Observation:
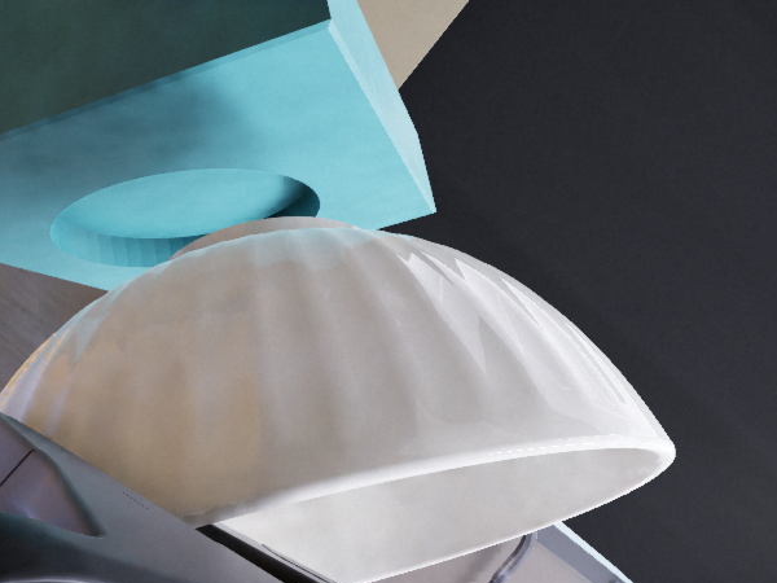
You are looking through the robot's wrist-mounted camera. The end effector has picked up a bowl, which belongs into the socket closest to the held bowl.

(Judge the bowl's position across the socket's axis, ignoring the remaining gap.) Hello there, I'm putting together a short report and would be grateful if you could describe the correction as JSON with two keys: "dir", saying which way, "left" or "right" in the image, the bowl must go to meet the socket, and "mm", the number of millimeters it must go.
{"dir": "left", "mm": 17.8}
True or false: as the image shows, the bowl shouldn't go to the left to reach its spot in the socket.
False
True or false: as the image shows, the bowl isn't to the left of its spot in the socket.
True
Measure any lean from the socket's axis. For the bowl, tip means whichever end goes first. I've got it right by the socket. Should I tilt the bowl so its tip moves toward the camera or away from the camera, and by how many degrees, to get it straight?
Tip toward the camera, 15°
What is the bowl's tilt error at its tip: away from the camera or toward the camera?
The tip is off by 15° away from the camera.
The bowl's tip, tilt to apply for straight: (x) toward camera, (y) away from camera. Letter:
x
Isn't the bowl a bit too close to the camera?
Yes
